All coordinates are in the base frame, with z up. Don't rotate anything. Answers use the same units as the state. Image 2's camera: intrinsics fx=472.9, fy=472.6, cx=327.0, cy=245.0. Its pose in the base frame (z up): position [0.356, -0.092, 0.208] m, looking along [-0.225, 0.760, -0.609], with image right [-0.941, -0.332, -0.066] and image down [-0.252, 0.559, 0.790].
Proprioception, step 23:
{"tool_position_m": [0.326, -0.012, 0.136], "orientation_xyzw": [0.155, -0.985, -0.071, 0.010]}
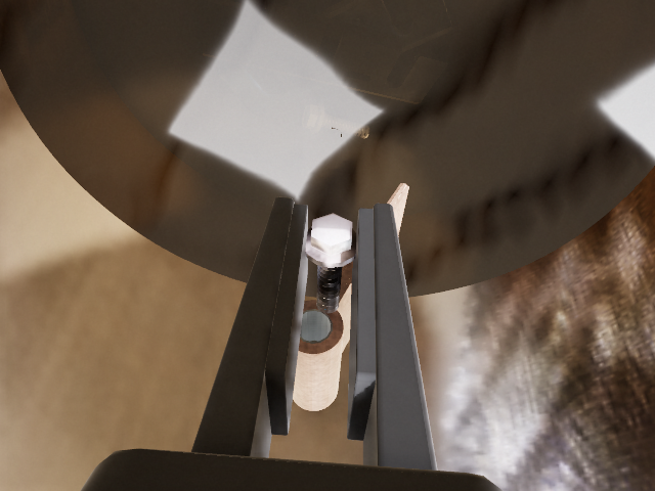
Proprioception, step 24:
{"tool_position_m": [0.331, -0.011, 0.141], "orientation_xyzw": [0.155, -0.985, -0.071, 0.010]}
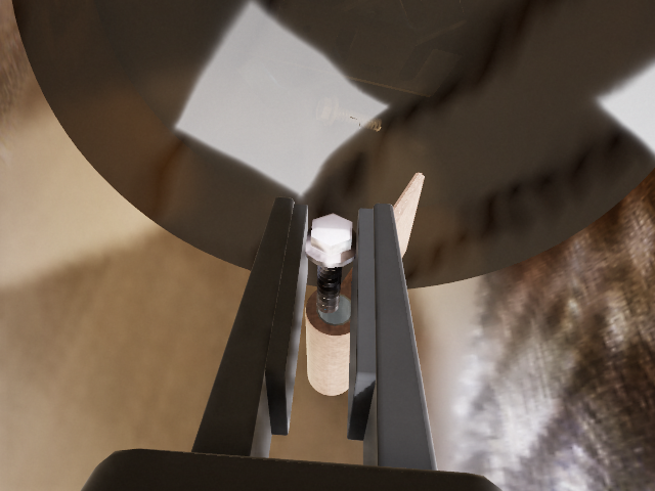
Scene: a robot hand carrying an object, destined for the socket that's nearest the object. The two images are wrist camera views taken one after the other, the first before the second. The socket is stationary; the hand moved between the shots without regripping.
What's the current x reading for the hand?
0.331
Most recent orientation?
[0.155, -0.985, -0.071, 0.010]
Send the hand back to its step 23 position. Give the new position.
[0.326, -0.012, 0.136]
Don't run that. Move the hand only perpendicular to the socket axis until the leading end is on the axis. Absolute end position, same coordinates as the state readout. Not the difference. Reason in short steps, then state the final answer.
Now at [0.331, -0.011, 0.141]
Move by [-0.002, -0.001, -0.001]
x: 0.331 - 0.002 = 0.329
y: -0.011 - 0.001 = -0.012
z: 0.141 - 0.001 = 0.140
Answer: [0.329, -0.012, 0.140]
